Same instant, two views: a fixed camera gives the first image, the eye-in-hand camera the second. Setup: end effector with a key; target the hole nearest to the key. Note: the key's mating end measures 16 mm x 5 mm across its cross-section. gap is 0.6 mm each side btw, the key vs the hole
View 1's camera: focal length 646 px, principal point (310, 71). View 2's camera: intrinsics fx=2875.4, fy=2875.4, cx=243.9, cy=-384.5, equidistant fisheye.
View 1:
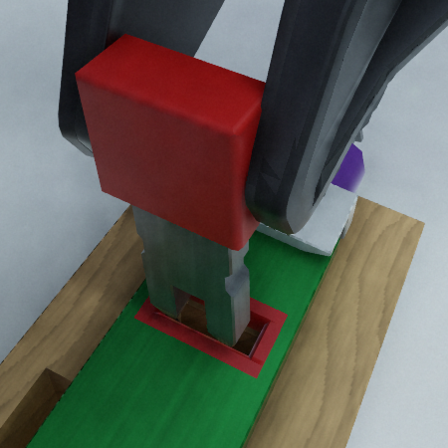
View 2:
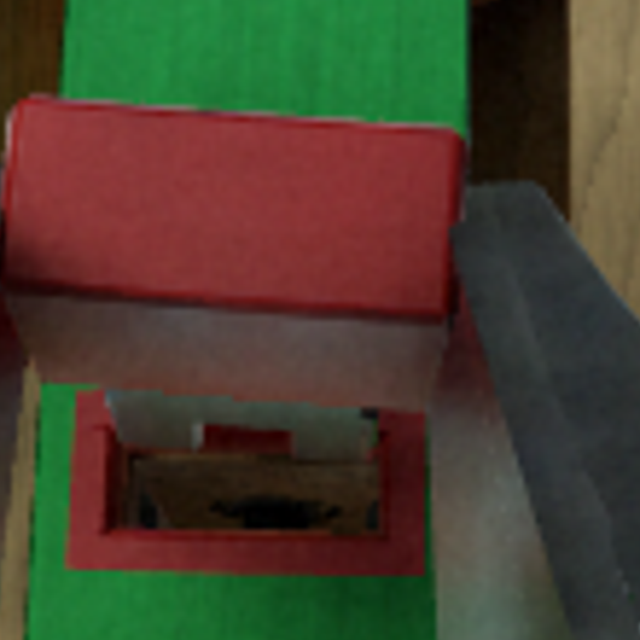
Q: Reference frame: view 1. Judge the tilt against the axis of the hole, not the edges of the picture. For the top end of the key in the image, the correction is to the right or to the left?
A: right
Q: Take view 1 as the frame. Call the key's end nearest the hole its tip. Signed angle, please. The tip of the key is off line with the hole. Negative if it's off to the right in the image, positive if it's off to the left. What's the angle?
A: -3.1°
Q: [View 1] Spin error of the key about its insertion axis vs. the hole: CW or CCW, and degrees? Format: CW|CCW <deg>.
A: CW 2.7
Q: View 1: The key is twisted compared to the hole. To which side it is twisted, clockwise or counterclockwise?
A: Clockwise
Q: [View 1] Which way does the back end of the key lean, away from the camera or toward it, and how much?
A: Away from the camera, 3.5 degrees.
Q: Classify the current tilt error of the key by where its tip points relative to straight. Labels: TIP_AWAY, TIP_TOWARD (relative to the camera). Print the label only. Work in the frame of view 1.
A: TIP_TOWARD
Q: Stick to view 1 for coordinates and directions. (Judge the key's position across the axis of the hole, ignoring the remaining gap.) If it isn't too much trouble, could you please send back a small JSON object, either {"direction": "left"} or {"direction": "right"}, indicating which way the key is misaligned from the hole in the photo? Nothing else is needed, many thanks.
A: {"direction": "left"}
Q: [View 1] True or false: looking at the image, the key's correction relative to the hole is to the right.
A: True
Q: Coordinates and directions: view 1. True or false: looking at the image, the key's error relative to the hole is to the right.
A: False
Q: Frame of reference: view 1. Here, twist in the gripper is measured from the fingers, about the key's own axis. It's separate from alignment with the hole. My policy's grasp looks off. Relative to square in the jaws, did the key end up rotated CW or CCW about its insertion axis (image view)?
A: CW
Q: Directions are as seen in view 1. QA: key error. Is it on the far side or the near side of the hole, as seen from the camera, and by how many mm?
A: Near side, 2.6 mm
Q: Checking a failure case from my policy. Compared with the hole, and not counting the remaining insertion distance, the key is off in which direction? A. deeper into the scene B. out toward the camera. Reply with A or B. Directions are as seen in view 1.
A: B
